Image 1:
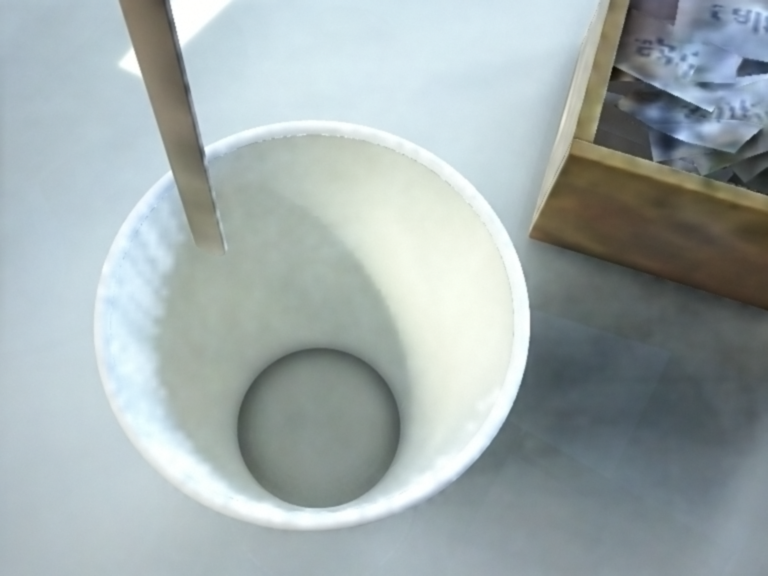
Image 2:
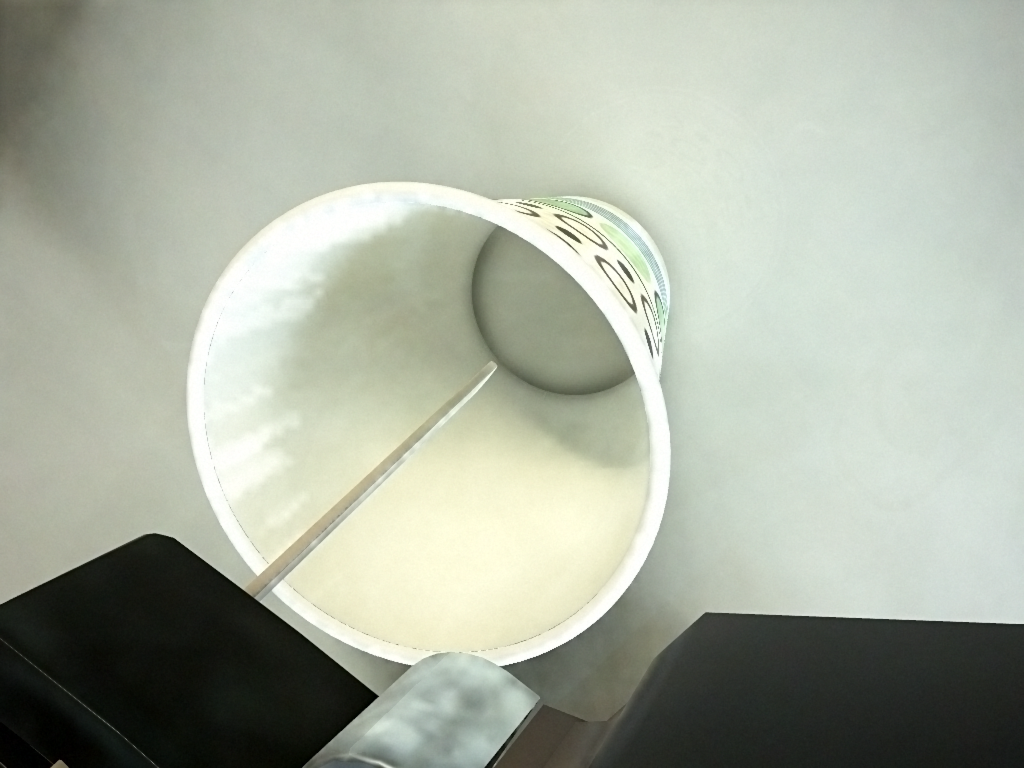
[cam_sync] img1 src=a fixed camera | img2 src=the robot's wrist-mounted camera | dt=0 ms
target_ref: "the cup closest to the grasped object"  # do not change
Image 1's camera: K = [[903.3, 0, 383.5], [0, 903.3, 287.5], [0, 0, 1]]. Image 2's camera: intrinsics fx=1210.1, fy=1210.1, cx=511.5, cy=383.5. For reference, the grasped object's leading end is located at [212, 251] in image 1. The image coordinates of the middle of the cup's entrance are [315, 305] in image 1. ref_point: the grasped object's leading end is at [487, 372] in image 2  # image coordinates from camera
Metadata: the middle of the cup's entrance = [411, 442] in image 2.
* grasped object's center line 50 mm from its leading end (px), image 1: [174, 111]
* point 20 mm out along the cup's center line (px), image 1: [313, 267]
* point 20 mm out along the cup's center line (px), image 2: [364, 486]
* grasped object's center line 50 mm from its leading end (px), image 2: [359, 494]
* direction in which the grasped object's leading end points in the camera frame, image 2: [0.29, -0.30, 0.91]
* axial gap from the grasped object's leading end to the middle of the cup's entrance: 6 mm
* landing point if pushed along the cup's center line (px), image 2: [499, 362]
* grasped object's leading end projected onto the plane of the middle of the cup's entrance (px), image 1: [216, 264]
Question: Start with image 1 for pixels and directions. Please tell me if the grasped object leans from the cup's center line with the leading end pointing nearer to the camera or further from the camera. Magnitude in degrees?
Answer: 0.0 degrees
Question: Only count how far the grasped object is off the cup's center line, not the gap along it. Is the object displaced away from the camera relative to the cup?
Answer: Yes
